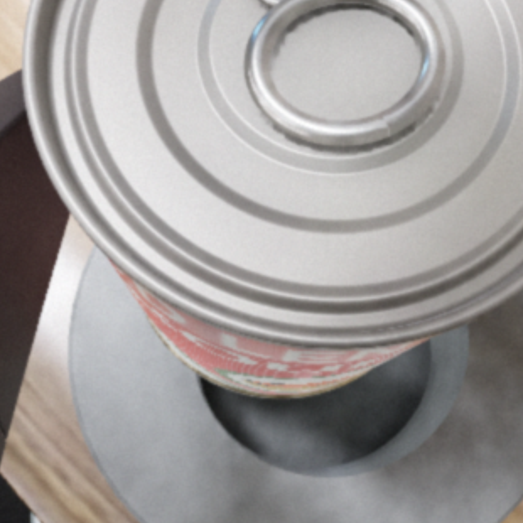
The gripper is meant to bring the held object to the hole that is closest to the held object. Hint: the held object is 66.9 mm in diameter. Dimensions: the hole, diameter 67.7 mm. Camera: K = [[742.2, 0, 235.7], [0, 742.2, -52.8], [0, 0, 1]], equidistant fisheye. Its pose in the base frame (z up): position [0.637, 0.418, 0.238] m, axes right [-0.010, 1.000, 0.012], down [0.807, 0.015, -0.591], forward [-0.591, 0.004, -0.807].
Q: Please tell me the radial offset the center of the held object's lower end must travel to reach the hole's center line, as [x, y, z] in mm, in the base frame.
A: [19.3, 13.6, 0.0]

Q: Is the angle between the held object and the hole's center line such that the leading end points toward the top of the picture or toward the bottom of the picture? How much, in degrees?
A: 1 degree down

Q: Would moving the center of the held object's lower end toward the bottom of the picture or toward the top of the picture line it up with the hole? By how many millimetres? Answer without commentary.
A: 19.4 mm down

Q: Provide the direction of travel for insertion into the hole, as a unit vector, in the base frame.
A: [0.00, 0.00, -1.00]

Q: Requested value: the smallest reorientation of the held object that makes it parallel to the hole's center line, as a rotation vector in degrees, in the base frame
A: [0, 1, 0]

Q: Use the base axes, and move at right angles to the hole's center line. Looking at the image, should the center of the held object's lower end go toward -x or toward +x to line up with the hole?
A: +x

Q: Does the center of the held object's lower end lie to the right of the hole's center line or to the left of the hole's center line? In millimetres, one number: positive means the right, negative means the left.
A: -13.4

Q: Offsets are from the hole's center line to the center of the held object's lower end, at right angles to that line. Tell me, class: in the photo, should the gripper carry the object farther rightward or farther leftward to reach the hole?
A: It should carry it farther rightward.

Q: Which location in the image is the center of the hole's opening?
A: (333, 342)

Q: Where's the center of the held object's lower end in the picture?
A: (281, 254)

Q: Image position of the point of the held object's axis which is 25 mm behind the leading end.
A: (289, 225)

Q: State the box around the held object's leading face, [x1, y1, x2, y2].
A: [134, 123, 425, 398]

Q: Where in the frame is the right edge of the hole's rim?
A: (468, 332)

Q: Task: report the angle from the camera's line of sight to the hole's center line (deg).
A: 10

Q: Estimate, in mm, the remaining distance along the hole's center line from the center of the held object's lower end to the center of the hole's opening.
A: Unclear from nearly end-on: about 12 to 31 mm. A look from the side would settle it.

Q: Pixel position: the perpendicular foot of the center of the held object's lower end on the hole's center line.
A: (343, 335)

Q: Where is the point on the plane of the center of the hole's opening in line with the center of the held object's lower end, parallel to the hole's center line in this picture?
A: (277, 268)
